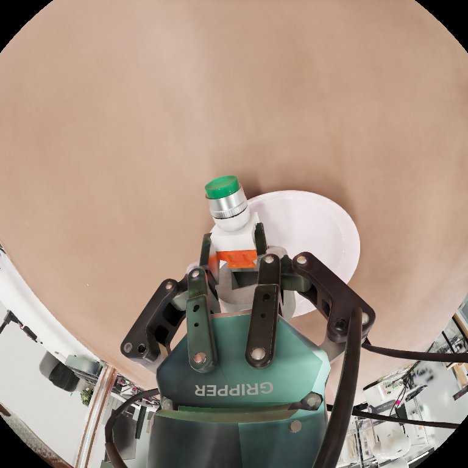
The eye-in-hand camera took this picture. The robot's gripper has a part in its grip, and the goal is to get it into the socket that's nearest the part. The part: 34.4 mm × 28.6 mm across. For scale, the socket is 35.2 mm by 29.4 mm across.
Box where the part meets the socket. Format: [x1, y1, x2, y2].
[160, 120, 350, 310]
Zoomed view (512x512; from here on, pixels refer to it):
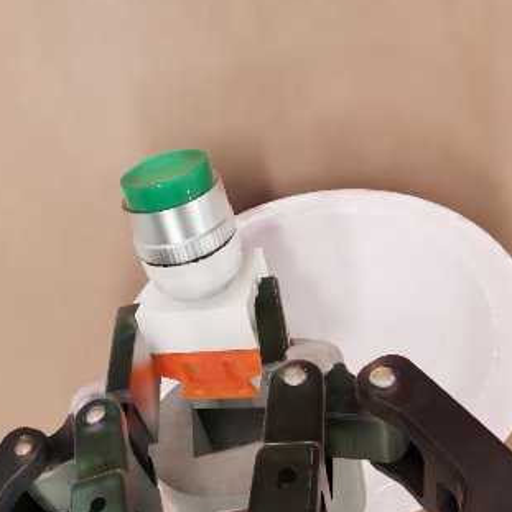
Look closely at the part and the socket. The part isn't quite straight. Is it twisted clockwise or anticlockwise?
clockwise
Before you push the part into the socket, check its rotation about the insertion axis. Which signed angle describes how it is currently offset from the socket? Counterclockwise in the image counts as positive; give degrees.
-18°
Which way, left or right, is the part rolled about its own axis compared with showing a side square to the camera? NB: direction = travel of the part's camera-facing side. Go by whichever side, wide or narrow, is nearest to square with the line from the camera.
left
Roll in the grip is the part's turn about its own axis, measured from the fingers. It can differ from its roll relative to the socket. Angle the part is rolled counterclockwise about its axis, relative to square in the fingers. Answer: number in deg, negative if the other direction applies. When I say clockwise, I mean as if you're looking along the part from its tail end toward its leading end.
-13
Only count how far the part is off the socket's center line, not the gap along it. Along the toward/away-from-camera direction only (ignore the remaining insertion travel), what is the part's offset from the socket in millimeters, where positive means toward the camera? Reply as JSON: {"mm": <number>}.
{"mm": -5}
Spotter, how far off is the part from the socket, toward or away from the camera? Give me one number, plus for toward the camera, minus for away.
-5 mm
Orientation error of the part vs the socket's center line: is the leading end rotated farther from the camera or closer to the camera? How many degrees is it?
farther, 6°
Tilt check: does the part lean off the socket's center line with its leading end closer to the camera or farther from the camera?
farther
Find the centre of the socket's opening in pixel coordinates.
[243, 413]
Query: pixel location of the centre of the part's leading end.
[240, 396]
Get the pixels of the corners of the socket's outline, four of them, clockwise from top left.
[191, 399], [288, 373], [304, 429], [193, 458]
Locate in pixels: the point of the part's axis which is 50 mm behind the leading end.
[198, 272]
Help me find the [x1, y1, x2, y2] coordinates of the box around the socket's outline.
[191, 373, 304, 458]
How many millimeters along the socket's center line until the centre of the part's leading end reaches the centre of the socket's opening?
3 mm
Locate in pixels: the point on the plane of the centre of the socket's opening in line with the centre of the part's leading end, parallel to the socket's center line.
[242, 404]
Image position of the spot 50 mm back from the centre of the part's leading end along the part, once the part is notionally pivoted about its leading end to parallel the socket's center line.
[194, 265]
